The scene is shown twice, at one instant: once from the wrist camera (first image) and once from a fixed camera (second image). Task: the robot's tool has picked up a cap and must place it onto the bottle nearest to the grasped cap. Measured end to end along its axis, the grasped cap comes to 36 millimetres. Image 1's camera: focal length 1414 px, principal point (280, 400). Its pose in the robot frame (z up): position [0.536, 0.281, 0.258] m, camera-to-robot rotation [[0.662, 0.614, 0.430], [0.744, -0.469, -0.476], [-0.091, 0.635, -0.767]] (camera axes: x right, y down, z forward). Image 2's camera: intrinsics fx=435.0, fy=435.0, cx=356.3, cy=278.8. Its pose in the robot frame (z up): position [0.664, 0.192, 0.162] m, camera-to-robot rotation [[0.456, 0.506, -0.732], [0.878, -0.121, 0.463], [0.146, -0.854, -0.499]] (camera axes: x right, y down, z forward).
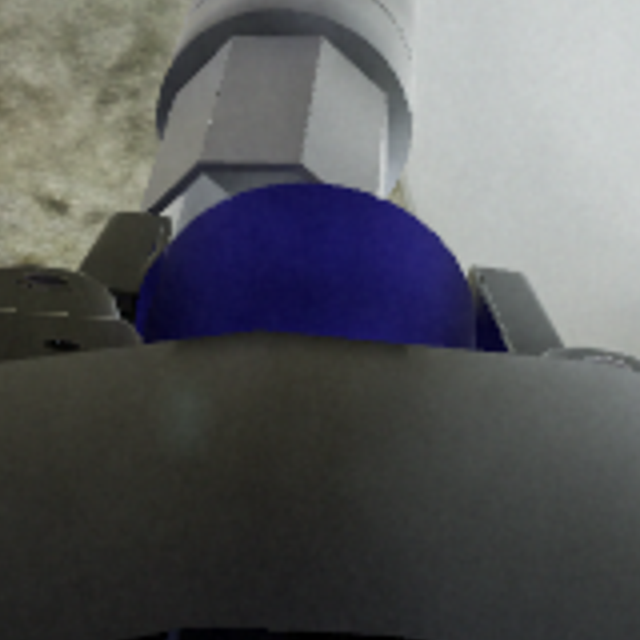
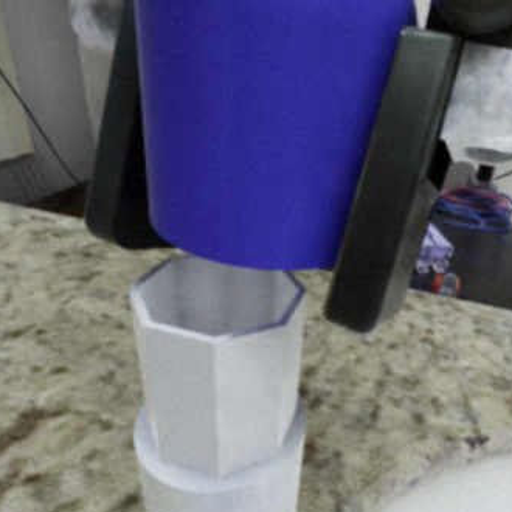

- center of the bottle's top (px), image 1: (256, 267)
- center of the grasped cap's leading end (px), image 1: (310, 325)
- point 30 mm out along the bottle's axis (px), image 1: (226, 430)
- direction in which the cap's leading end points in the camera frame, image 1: [0.08, -0.63, 0.77]
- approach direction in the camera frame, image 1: [0.09, -0.63, 0.77]
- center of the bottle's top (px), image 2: (221, 288)
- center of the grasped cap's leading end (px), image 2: (270, 215)
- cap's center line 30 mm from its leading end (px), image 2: (284, 2)
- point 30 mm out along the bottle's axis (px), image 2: (219, 112)
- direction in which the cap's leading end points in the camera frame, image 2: [-0.15, 0.86, 0.49]
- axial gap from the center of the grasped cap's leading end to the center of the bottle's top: 14.8 mm
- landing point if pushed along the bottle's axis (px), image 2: (267, 291)
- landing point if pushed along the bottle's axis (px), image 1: (319, 251)
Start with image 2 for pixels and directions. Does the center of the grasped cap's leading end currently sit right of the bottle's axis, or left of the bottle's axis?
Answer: right
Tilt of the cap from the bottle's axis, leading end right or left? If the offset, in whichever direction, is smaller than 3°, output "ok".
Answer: ok
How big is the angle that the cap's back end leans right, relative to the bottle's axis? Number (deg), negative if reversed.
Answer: 0.6
